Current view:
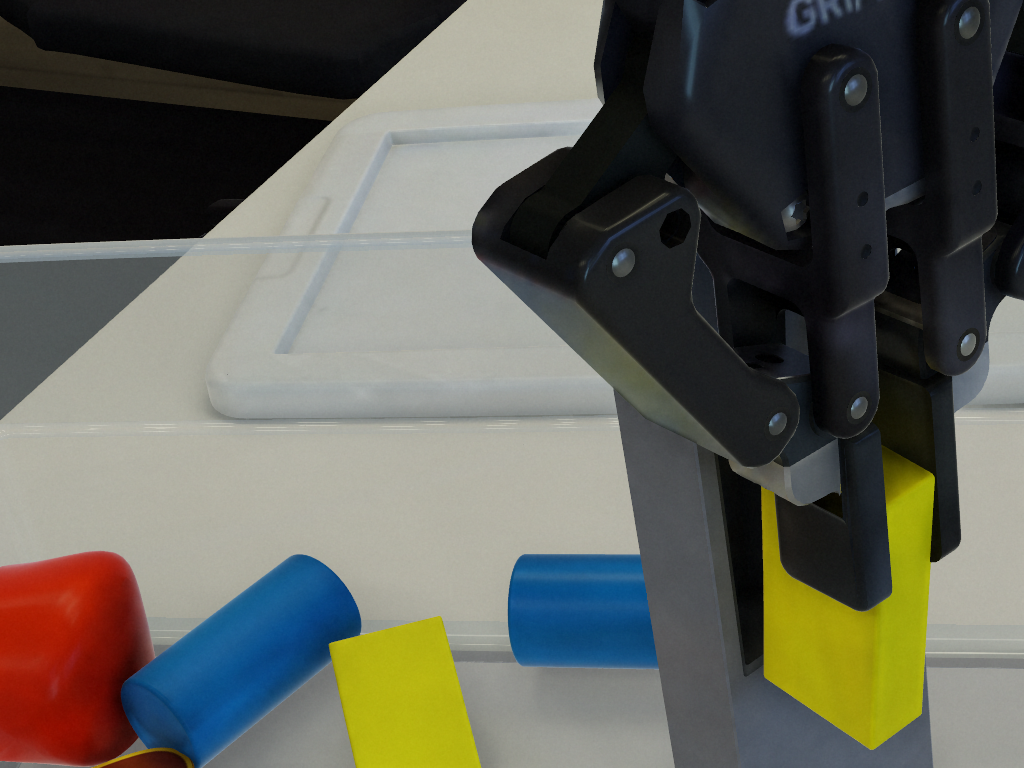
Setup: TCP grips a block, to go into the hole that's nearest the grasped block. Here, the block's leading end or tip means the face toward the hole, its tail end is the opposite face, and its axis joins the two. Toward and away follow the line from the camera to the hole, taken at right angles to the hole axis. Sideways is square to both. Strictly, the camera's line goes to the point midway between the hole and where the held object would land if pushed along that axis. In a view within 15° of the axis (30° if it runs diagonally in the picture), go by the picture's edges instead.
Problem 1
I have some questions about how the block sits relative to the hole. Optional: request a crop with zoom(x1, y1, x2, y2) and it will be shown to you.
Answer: zoom(424, 110, 1024, 710)
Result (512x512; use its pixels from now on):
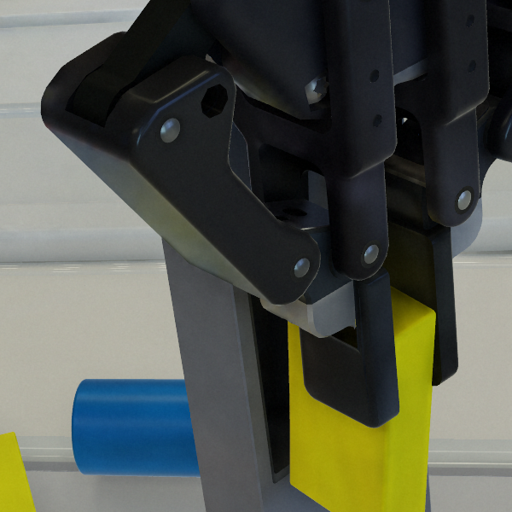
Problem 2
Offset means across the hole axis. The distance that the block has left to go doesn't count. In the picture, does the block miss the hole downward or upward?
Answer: It misses downward in the picture.
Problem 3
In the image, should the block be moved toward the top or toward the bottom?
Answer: Top
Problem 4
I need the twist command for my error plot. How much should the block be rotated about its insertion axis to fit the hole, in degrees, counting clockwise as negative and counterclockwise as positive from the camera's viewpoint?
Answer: 2°
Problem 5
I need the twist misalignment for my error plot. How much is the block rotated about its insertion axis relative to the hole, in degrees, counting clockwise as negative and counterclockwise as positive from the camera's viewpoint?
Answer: -2°
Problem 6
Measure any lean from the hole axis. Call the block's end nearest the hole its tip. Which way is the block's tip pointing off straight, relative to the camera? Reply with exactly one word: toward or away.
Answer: toward
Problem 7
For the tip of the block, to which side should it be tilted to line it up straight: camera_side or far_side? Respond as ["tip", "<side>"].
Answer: ["tip", "far_side"]
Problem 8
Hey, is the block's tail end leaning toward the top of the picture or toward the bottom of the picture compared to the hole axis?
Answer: Down
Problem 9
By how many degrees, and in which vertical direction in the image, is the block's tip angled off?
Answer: 3° up
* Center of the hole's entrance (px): (290, 348)
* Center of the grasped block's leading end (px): (310, 372)
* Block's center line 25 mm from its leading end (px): (394, 426)
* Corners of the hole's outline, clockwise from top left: (245, 252), (307, 212), (331, 434), (274, 475)
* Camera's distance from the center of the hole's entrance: 40.5 cm
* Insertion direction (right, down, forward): [-0.63, -0.34, 0.70]
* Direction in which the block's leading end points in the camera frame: [-0.64, -0.41, 0.65]
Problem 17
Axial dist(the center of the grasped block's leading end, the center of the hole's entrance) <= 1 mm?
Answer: No
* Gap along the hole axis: 8 mm
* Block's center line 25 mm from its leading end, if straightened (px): (394, 418)
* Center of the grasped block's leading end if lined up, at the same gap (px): (316, 362)
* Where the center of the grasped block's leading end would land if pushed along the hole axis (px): (284, 358)
